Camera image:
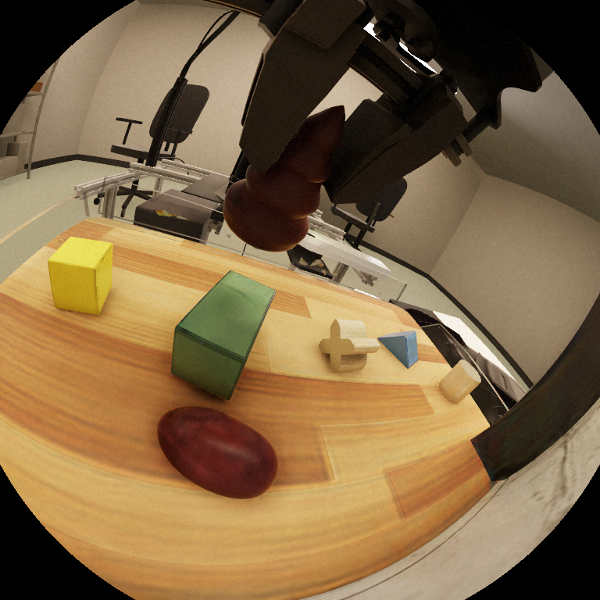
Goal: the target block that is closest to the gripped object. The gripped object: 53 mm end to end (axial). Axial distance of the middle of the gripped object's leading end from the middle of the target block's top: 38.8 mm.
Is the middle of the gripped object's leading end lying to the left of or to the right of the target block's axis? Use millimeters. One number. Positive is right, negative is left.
-2
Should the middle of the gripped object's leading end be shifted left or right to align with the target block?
right
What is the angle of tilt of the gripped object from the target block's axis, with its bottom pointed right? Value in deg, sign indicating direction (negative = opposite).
-8
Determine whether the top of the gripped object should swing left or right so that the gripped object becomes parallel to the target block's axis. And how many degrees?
left, 8 degrees
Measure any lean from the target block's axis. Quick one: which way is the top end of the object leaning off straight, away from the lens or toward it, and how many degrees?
Toward the lens, 23°
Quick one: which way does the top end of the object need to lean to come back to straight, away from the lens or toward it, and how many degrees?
Away from the lens, 23°
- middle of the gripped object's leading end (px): [259, 224]
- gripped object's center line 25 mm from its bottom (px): [292, 173]
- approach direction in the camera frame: [-0.41, 0.79, 0.46]
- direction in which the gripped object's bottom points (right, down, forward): [-0.52, 0.48, 0.71]
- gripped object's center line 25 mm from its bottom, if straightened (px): [285, 164]
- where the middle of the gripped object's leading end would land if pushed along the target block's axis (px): [231, 303]
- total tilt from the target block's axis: 24 degrees
